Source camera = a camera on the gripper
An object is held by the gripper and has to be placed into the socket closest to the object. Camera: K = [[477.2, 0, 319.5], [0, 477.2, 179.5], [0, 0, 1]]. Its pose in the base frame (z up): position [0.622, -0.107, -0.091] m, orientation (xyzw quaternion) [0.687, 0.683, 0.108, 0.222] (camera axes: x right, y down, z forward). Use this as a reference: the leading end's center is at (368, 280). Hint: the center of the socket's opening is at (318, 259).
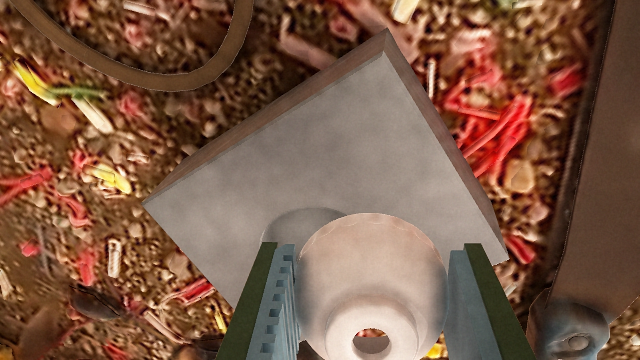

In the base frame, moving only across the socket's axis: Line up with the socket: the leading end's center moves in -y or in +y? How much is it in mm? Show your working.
Move right ≈ -14.2 mm, along [0.17, 0.98, 0.00]
Move away from the camera ≈ 18.0 mm, along [0.98, -0.17, 0.00]
y: -14.2 × 0.98 + 18.0 × -0.17 = -17.0 mm
=> 17.0 mm -y
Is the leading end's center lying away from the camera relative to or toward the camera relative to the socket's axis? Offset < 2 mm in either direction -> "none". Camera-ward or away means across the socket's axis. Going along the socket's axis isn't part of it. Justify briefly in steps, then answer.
Leading end at (368, 280), socket at (318, 259)
Gap along the axis ≈ 27.5 mm
Pushed straight in, it lands at (375, 218)
Its miss has a component of 50.7 px toward the camera
Scale that way ≈ 2.82 px/mm
Offset = 50.7 / 2.82 = 18.0 mm
=> toward
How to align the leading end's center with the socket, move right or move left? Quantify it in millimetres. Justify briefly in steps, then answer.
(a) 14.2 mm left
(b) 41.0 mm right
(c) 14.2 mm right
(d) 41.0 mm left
Leading end at (368, 280), socket at (318, 259)
Gap along the axis ≈ 27.5 mm
Pushed straight in, it lands at (375, 218)
Its miss has a component of 48.6 px right
Scale that way ≈ 3.42 px/mm
Offset = 48.6 / 3.42 = 14.2 mm
=> a
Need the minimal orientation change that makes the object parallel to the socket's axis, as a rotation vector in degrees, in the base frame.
[5, 7, 0]
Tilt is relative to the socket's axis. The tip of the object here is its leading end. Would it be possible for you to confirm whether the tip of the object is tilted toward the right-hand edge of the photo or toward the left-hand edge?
It is tilted toward the left-hand edge.
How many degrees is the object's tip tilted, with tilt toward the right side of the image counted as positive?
-3°
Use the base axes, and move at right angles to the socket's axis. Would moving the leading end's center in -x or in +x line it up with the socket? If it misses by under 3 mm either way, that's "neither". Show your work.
Move right ≈ -14.2 mm, along [0.17, 0.98, 0.00]
Move away from the camera ≈ 18.0 mm, along [0.98, -0.17, 0.00]
x: -14.2 × 0.17 + 18.0 × 0.98 = 15.2 mm
=> +x
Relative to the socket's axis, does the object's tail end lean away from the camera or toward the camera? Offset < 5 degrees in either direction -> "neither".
toward
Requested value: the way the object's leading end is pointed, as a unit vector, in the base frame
[0.13, -0.08, -0.99]
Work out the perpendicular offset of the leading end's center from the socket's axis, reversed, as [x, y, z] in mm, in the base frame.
[15.2, -17.1, 0.0]
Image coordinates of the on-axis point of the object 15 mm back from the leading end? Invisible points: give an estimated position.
(370, 320)
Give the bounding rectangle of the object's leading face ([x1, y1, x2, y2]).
[294, 212, 444, 342]
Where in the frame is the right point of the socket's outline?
(378, 271)
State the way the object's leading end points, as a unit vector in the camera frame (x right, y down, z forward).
[0.08, -0.34, 0.94]
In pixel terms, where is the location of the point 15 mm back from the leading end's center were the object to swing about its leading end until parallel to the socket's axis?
(364, 327)
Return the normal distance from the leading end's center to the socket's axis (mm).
22.9
